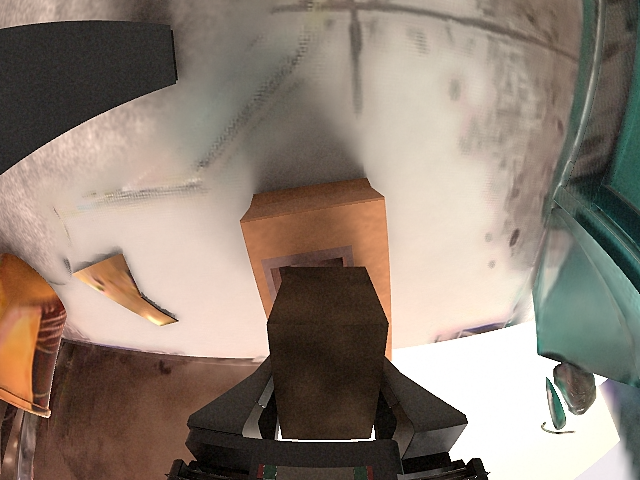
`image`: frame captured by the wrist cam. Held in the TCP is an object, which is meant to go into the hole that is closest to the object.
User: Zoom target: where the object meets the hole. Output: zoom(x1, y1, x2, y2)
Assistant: zoom(210, 230, 430, 450)
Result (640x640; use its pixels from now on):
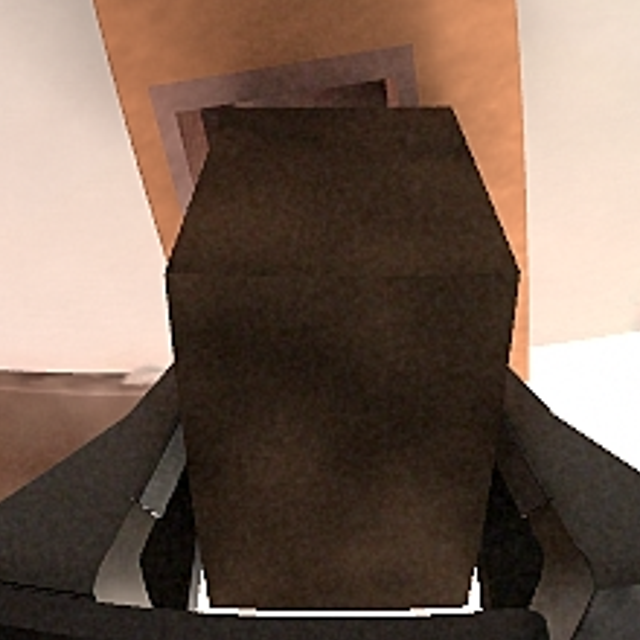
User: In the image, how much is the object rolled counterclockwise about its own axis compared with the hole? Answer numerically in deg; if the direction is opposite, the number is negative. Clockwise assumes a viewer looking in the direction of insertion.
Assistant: -9
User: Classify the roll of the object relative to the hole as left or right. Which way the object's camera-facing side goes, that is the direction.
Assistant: Right
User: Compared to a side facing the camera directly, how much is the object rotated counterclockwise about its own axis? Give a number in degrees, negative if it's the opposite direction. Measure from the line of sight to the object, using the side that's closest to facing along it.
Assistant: -1
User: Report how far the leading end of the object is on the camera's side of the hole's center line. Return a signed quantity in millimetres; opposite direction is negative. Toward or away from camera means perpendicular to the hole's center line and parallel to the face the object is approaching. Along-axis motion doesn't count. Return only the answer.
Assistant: -1
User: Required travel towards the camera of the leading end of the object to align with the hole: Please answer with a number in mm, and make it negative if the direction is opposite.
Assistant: 1
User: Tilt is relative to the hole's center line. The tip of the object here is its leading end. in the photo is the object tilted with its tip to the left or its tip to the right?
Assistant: right
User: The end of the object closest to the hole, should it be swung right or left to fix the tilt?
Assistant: It should be swung left.
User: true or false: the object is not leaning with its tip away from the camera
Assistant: false
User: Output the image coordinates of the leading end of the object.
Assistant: (337, 264)
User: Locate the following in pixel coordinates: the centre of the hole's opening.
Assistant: (312, 239)
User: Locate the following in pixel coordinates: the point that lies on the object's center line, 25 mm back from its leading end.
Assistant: (338, 324)
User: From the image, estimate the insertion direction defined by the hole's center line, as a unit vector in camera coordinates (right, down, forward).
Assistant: [-0.06, -0.35, 0.94]
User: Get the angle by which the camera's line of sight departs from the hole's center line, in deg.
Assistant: 35
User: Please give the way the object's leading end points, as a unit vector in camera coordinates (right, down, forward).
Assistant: [0.01, -0.24, 0.97]
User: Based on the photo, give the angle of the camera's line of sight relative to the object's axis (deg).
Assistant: 31
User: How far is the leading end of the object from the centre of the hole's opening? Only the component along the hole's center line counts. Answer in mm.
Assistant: 10 mm
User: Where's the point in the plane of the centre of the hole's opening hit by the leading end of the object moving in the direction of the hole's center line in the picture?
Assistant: (334, 240)
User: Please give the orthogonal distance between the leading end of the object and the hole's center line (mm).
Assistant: 6
